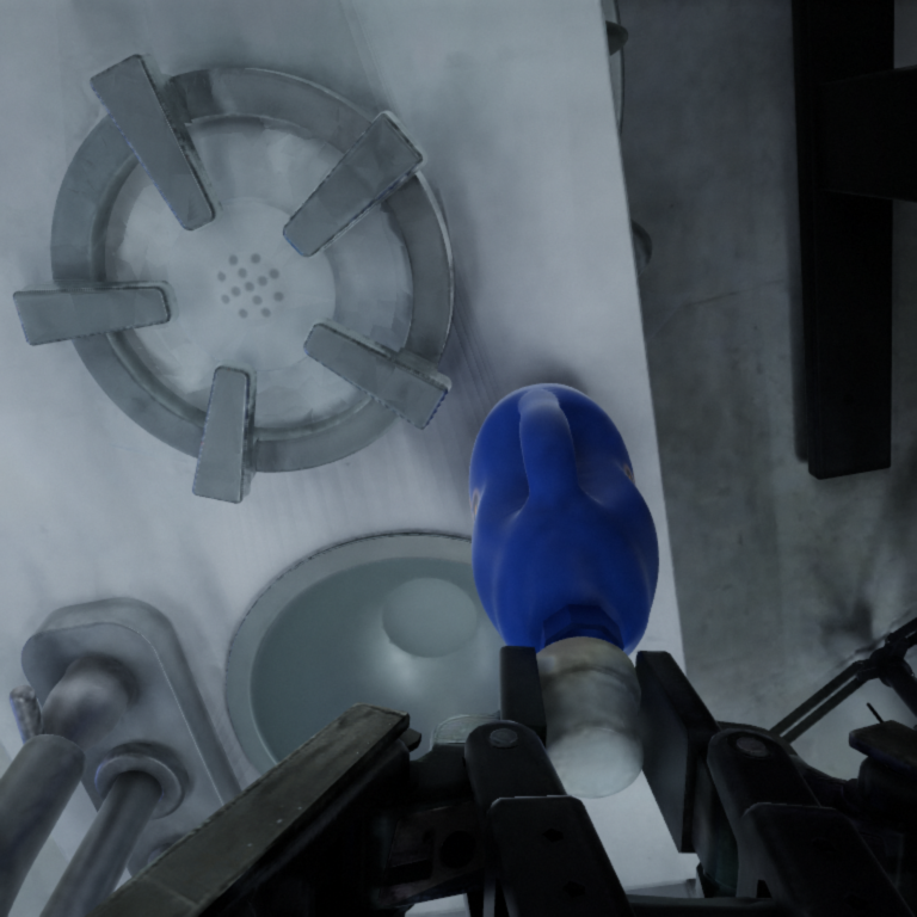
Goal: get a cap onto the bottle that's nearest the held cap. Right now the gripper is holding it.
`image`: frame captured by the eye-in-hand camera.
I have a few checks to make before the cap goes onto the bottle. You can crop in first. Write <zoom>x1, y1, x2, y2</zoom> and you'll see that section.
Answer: <zoom>390, 510, 670, 790</zoom>
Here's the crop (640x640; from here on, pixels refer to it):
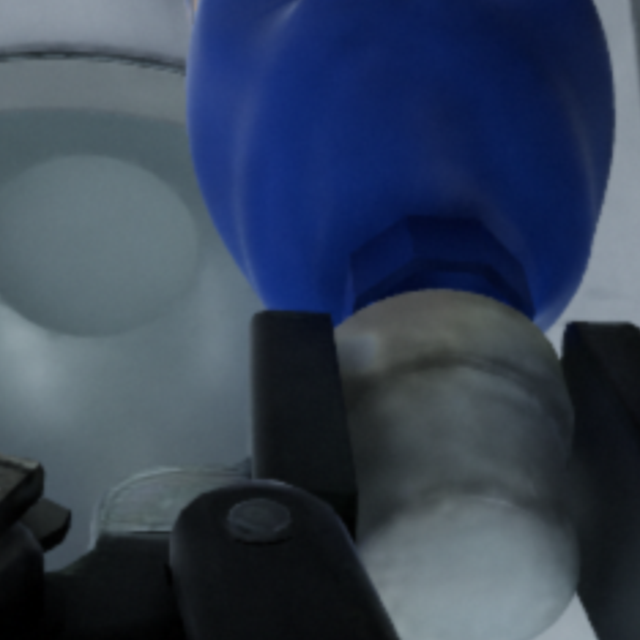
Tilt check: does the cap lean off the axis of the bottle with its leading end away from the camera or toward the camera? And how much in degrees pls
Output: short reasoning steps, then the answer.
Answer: Leading end at [432, 392]
20 mm back along its center line: [459, 547]
If it were straight, that would be at [459, 544]
The difference has a component of 2.4 px away from the camera
At about 9.09 px/mm, that's 2.4 / 9.09 = 0.3 mm
Its back end leans asin(0.3 / 20) = 1° that way, so its leading end points toward the camera
Answer: toward, 1°
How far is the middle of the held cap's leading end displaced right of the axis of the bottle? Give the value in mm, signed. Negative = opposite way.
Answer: -1.8
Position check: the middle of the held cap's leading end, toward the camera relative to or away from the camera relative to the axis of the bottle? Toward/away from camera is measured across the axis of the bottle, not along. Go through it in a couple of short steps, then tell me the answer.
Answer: Leading end at [432, 392], bottle at [441, 336]
Gap along the axis ≈ 13.0 mm
Pushed straight on, it lands at [418, 309]
Its miss has a component of 30.4 px toward the camera
Scale that way ≈ 8.01 px/mm
Offset = 30.4 / 8.01 = 3.8 mm
Answer: toward
